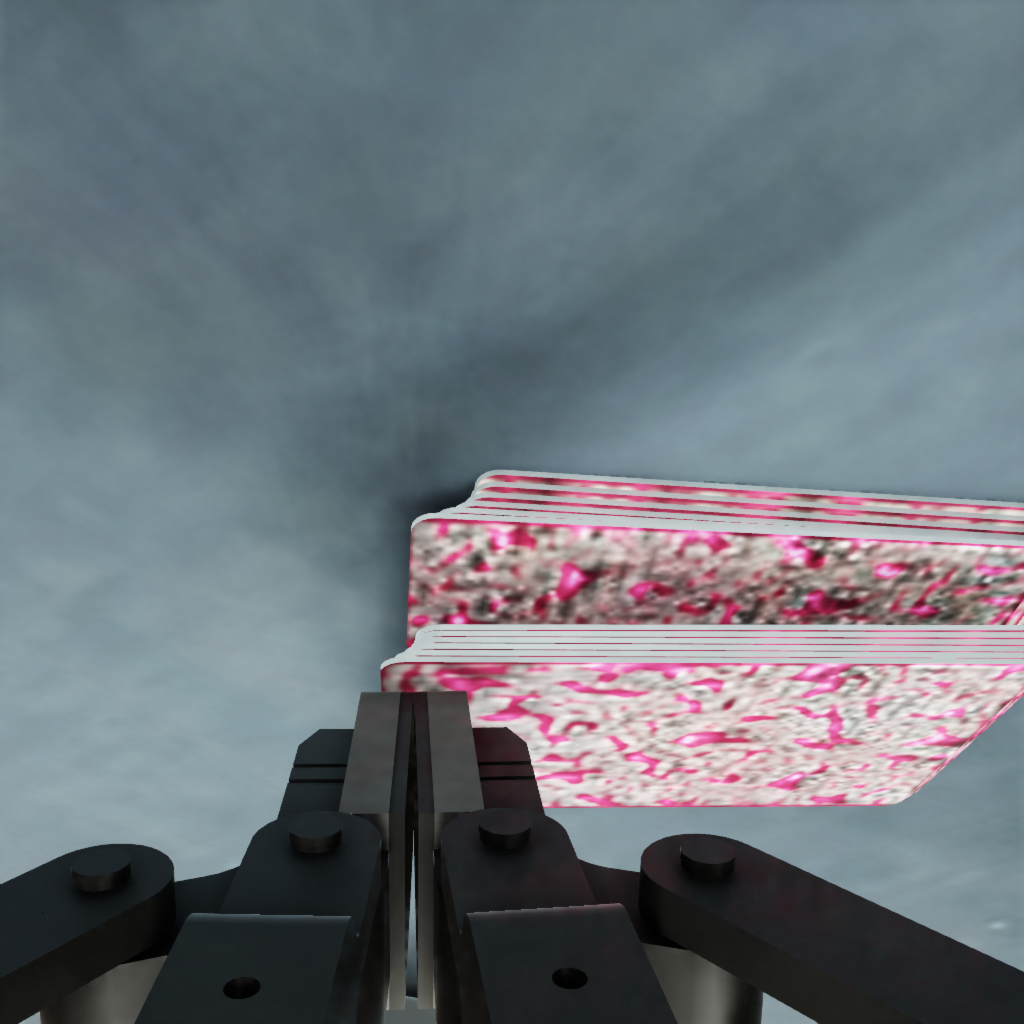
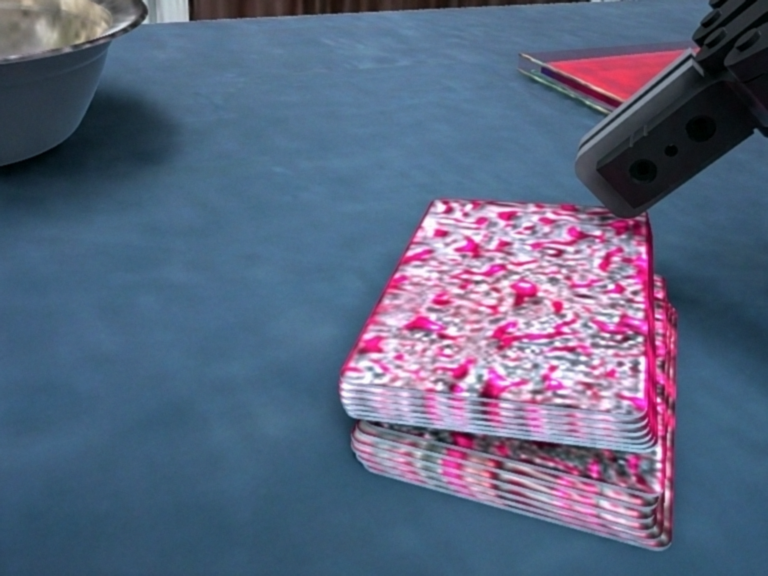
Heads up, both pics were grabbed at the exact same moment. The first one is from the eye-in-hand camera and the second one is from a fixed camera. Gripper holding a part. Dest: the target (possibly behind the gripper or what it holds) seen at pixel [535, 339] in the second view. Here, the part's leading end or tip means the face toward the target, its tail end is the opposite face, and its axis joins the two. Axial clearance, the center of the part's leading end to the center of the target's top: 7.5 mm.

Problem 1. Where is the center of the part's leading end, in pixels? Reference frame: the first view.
x=707, y=712
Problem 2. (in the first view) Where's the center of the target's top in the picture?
x=704, y=652
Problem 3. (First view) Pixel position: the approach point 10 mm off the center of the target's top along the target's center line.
x=712, y=710
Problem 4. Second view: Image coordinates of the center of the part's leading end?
x=519, y=309
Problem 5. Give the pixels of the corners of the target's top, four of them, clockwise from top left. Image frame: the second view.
x=455, y=234, x=669, y=275, x=664, y=509, x=349, y=428
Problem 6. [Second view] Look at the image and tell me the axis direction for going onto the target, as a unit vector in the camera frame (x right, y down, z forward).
[-0.06, 0.86, 0.51]
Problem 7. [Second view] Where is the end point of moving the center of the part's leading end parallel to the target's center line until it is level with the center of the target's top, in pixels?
x=514, y=336
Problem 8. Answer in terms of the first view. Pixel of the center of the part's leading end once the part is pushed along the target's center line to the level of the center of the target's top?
x=701, y=669
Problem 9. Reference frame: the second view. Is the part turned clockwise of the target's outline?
No.
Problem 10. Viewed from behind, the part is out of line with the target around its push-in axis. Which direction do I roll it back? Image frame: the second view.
Clockwise
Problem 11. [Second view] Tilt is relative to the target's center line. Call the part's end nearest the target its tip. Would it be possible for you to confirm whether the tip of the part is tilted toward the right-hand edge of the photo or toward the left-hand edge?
It is tilted toward the right-hand edge.
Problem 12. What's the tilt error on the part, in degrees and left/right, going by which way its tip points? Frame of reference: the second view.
7.4° right
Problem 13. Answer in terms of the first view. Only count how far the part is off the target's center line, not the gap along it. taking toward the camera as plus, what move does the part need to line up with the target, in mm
+4.9 mm
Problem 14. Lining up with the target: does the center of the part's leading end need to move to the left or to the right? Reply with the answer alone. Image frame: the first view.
right
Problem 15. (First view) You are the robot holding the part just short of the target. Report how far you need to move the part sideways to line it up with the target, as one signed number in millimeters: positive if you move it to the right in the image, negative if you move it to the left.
+0.8 mm
